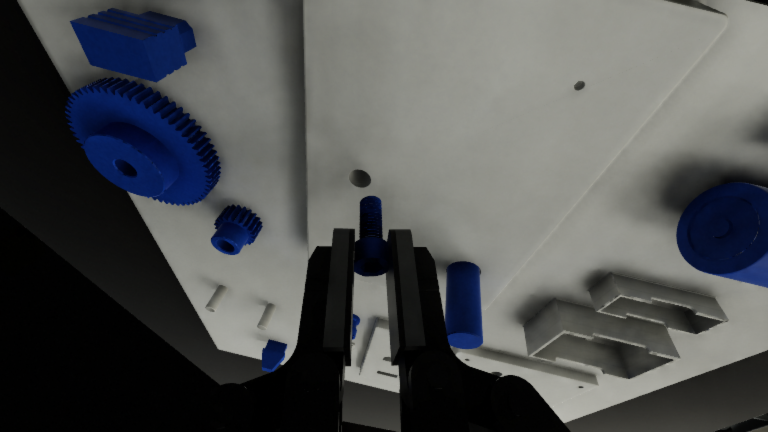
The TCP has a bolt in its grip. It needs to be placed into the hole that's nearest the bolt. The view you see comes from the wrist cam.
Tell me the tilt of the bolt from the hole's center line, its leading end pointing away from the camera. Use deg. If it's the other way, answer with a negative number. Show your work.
Leading end at (370, 202)
20 mm back along its center line: (371, 246)
If it were straight, that would be at (358, 241)
The difference has a component of 2.0 px away from the camera
At about 1.84 px/mm, that's 2.0 / 1.84 = 1.1 mm
Its tail end leans asin(1.1 / 20) = 3° that way, so its leading end points toward the camera
Answer: -3
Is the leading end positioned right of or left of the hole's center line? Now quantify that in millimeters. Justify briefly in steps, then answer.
Leading end at (370, 202), hole at (359, 178)
Gap along the axis ≈ 11.1 mm
Pushed straight in, it lands at (376, 184)
Its miss has a component of 17.2 px right
Scale that way ≈ 2.47 px/mm
Offset = 17.2 / 2.47 = 7.0 mm
Answer: 7.0 mm right
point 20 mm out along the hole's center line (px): (347, 213)
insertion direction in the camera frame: [0.17, -0.70, 0.70]
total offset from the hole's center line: 6.9 mm
